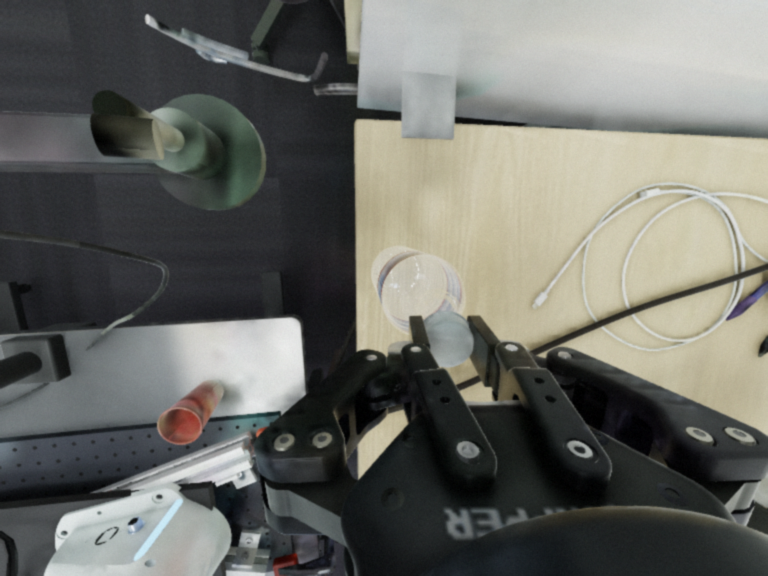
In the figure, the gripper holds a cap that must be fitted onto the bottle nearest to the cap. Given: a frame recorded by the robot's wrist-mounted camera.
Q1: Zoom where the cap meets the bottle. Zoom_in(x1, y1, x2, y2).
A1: zoom_in(390, 260, 510, 380)
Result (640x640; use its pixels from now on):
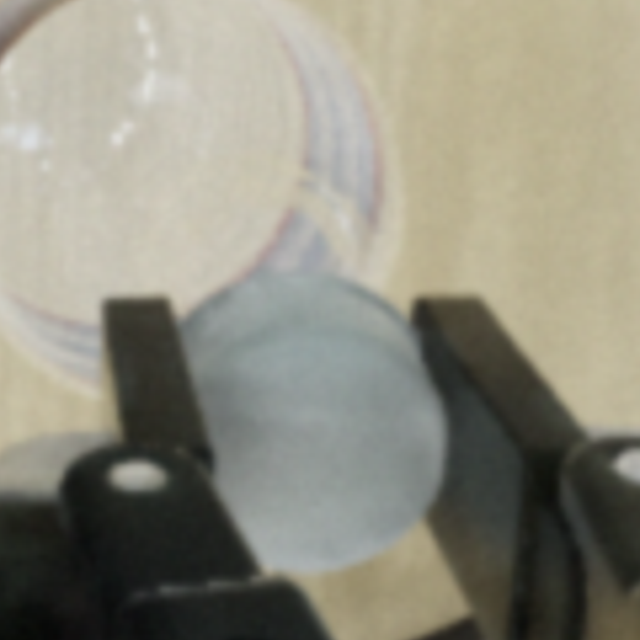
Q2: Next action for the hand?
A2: Swing the cap's tail end 7° to the right and 7° toward the top of the picture, pivoting on its leading end. Shift the cap 0.0034 m to the right and 0.0073 m toward the top of the picture. Then guide it straight on.
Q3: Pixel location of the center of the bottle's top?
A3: x=275, y=286
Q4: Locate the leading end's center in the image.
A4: x=290, y=399
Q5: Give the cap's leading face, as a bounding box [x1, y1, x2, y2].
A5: [150, 269, 431, 523]
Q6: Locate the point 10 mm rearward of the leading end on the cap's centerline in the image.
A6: x=308, y=446
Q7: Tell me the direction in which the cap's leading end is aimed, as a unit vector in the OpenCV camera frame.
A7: [0.02, -0.30, 0.95]
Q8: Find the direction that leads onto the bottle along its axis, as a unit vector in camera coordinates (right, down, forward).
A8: [-0.11, -0.19, 0.98]
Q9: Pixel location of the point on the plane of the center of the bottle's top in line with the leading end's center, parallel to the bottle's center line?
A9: x=244, y=348
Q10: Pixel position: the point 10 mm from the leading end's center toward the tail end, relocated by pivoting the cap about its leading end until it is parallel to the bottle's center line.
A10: x=321, y=434
